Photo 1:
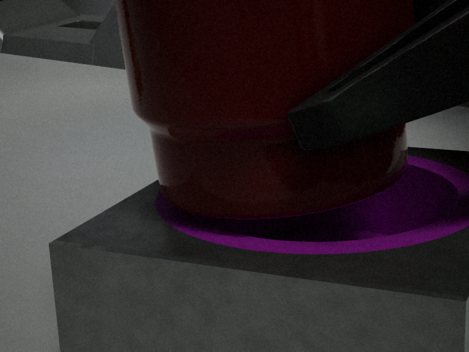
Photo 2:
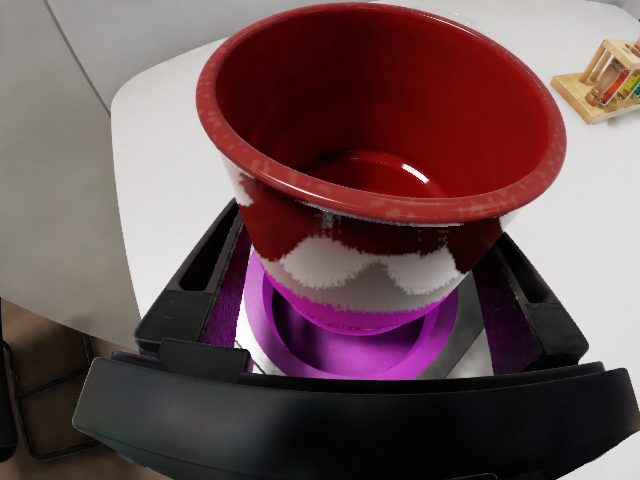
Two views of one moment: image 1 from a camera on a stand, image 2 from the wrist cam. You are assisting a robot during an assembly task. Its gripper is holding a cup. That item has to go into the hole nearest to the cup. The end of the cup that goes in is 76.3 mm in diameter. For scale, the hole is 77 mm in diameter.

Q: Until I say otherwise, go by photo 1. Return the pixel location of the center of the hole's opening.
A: (319, 192)
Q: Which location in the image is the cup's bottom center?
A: (283, 177)
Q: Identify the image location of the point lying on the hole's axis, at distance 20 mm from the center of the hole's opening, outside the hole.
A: (318, 124)
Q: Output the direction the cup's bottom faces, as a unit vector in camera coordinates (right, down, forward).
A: [0.12, 0.95, 0.29]
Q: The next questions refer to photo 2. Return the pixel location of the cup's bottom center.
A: (357, 256)
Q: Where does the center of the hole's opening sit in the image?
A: (353, 283)
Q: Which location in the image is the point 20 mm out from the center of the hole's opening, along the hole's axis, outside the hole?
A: (356, 266)
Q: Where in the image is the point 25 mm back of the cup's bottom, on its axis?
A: (363, 223)
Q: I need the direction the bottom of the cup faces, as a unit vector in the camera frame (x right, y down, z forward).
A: [0.01, 0.51, 0.86]
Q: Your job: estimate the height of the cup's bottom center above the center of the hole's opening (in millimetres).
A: 5.7
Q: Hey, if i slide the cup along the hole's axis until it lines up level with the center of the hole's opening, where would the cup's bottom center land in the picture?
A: (356, 261)
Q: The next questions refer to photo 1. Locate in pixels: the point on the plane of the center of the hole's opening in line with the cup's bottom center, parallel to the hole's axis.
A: (284, 196)
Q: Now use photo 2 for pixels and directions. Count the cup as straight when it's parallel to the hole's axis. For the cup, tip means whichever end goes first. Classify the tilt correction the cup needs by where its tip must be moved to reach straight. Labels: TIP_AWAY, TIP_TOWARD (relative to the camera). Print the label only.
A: TIP_AWAY
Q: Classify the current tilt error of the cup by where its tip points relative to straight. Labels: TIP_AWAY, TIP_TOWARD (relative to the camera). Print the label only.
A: TIP_TOWARD
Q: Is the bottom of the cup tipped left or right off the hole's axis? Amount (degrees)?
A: 0°
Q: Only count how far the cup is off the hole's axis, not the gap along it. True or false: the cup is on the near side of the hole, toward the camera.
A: False
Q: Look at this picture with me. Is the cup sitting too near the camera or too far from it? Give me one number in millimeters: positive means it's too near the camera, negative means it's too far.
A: -10.5 mm
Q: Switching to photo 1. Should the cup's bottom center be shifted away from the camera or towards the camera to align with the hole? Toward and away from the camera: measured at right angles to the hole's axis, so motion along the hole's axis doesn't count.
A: away
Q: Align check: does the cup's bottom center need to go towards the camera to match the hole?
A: no
